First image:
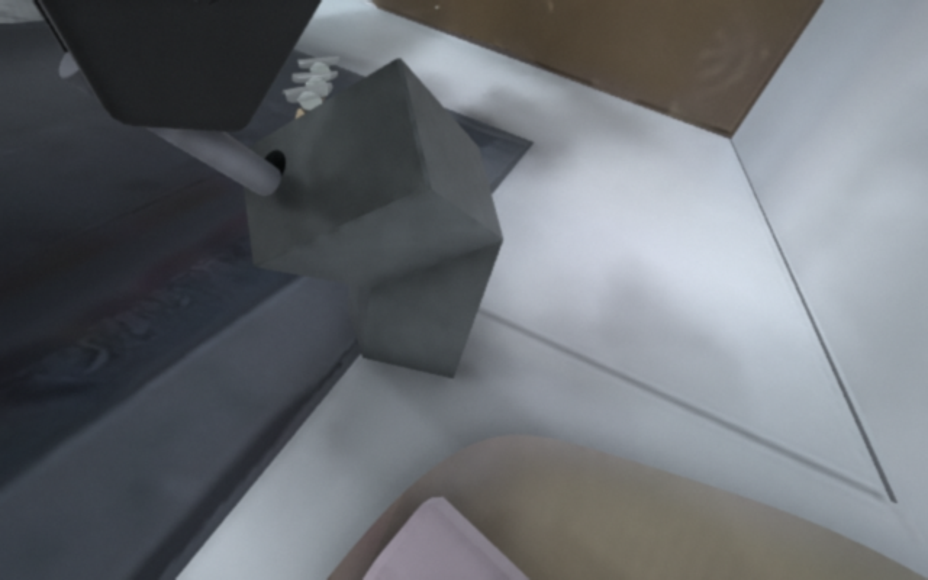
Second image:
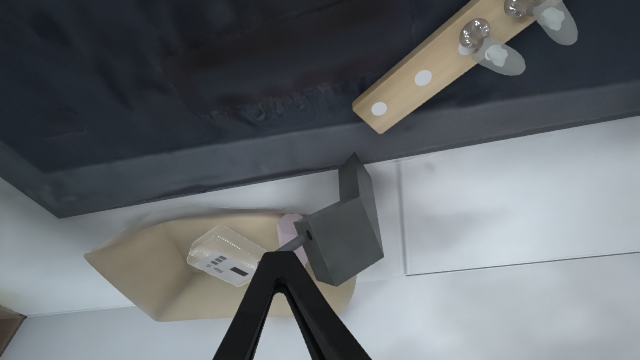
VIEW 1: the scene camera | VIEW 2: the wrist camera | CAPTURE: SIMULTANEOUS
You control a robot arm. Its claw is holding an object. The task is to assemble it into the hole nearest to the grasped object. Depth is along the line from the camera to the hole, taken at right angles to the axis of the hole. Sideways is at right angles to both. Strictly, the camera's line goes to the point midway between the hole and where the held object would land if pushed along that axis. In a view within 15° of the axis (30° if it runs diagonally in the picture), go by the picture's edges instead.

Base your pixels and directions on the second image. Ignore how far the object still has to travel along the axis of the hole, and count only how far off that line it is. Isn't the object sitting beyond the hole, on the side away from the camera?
Yes

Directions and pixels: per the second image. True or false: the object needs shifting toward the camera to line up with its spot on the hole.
True

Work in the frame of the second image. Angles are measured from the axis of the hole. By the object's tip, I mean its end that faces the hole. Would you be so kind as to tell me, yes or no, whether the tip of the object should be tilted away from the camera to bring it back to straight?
No

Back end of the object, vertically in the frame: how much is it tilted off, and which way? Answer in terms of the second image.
6°, down

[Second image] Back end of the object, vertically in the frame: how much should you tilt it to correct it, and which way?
6°, up
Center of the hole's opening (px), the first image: [273, 166]
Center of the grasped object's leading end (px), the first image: [269, 182]
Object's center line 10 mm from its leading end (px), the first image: [214, 147]
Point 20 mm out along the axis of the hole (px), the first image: [144, 106]
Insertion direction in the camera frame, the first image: [0.40, 0.11, 0.91]
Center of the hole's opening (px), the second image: [309, 235]
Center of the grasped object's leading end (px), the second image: [303, 238]
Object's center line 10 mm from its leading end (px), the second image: [287, 248]
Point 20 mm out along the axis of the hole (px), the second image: [274, 253]
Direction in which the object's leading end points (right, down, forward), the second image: [0.72, -0.39, 0.57]
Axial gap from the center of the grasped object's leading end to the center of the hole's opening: 2 mm
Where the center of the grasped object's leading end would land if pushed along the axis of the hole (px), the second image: [306, 236]
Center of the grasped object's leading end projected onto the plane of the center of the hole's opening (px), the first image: [279, 186]
